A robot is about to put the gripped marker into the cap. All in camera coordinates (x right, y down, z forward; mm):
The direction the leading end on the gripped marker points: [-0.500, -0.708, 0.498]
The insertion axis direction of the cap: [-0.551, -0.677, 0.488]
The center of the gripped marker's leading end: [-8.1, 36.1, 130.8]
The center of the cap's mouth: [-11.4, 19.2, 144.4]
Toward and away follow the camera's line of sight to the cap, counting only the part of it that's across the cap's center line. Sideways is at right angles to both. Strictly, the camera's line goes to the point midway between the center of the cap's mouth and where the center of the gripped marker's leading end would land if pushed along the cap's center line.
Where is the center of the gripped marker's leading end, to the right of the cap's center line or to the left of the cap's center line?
Left
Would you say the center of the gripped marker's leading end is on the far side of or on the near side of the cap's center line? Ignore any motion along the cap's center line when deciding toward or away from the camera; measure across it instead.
Near side
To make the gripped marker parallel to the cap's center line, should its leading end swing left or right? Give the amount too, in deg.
Left, 3°
